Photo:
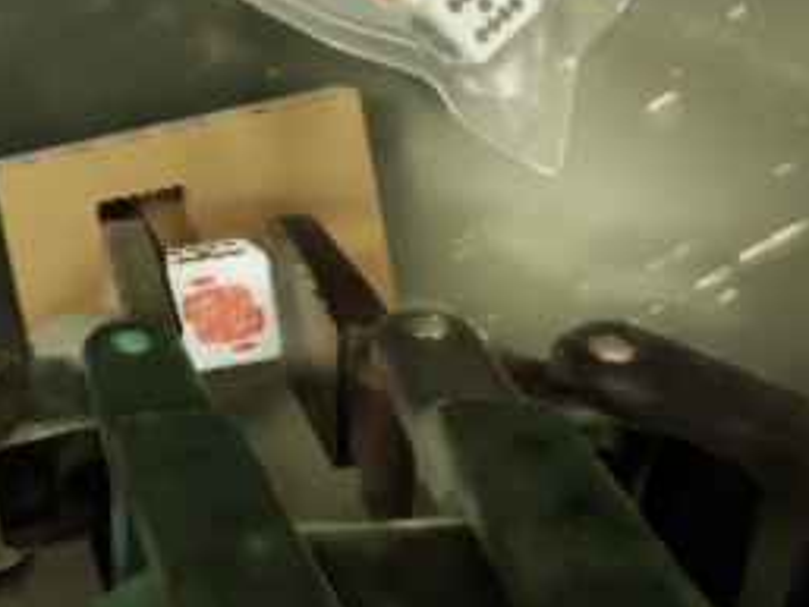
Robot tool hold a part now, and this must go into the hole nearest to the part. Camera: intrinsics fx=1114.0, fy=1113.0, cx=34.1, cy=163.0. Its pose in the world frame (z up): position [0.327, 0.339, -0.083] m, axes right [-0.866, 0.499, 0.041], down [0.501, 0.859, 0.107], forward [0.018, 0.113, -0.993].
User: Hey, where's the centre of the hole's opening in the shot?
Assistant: (151, 239)

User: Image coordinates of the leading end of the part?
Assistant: (204, 293)

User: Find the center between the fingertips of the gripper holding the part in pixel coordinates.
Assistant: (207, 276)

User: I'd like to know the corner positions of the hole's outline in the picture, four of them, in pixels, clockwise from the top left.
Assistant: (95, 203), (188, 183), (206, 275), (115, 295)

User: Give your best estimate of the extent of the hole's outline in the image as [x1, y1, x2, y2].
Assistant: [95, 183, 206, 295]

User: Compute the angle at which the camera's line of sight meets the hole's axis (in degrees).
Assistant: 13°

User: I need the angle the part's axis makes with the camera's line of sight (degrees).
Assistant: 16°

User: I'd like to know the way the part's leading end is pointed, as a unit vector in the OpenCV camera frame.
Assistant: [-0.04, -0.08, 1.00]

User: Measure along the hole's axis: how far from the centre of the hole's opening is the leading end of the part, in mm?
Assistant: Can't tell exactly from nearly end-on: roughly 10 to 31 mm. A look from the side would help.

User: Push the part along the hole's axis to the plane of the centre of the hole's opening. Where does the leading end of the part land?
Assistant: (176, 260)

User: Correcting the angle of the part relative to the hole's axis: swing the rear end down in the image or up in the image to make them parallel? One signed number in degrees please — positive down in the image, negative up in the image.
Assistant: 1

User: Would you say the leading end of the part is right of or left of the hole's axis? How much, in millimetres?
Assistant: Right, 4.6 mm

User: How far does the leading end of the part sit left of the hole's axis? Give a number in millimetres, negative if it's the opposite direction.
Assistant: -4.6

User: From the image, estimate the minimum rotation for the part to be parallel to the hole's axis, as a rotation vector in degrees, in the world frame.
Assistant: [-1, 0, 0]

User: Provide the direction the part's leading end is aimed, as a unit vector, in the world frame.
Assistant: [0.01, 0.02, -1.00]

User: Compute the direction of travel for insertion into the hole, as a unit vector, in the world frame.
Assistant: [0.00, 0.00, -1.00]

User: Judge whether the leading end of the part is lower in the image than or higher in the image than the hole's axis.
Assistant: Lower

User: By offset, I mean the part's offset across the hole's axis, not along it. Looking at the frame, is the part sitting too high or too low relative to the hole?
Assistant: Too low

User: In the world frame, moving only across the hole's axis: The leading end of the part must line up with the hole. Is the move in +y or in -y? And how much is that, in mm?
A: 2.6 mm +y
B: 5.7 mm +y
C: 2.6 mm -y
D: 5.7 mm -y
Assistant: D

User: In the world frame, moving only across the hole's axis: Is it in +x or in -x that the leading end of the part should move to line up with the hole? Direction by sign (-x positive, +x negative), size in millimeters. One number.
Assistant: -2.0

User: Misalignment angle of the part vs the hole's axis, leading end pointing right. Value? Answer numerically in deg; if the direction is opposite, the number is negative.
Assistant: 0

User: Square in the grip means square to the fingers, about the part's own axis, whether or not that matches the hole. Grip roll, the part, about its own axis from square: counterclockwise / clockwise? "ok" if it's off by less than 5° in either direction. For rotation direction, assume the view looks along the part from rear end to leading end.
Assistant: Counterclockwise

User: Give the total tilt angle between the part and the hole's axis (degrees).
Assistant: 1°
